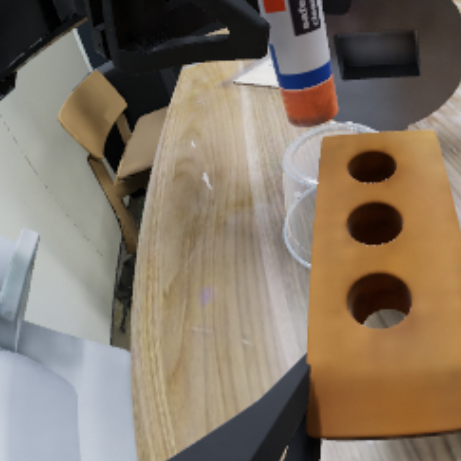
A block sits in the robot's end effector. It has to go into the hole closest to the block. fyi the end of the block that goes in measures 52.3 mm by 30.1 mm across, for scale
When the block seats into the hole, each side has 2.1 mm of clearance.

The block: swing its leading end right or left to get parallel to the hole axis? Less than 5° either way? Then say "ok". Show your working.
Leading end at x=382, y=156
50 mm back along its center line: x=388, y=246
If it were straight, that would be at x=385, y=240
The difference has a component of 2.5 px right
At about 2.71 px/mm, that's 2.5 / 2.71 = 0.9 mm
Its back end leans asin(0.9 / 50) = 1° that way, so its leading end points left
Answer: ok

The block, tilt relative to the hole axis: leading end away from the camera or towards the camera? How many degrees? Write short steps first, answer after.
Leading end at x=382, y=156
50 mm back along its center line: x=388, y=246
If it were straight, that would be at x=385, y=240
The difference has a component of 6.4 px away from the camera
At about 1.67 px/mm, that's 6.4 / 1.67 = 3.8 mm
Its back end leans asin(3.8 / 50) = 4° that way, so its leading end points towards the camera
Answer: 4° towards

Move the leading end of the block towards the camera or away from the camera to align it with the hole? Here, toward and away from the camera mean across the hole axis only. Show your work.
Leading end at x=382, y=156, hole at x=378, y=55
Gap along the axis ≈ 94.6 mm
Pushed straight in, it lands at x=378, y=72
Its miss has a component of 17.5 px away from the camera
Scale that way ≈ 1.33 px/mm
Offset = 17.5 / 1.33 = 13.2 mm
Answer: towards

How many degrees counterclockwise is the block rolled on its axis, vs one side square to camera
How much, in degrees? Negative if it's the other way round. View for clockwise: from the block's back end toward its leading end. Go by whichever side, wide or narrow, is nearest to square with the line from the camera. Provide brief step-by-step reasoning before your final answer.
Across its leading end, its midline runs from x=326, y=159 to x=437, y=153
Square to the camera, that would run from x=326, y=160 to x=437, y=152
So it's rolled about 1° clockwise
Answer: -1

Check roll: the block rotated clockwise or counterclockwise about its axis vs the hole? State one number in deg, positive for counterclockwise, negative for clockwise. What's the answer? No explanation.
-1

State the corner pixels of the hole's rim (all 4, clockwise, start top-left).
x=332, y=35, x=420, y=29, x=420, y=76, x=338, y=81
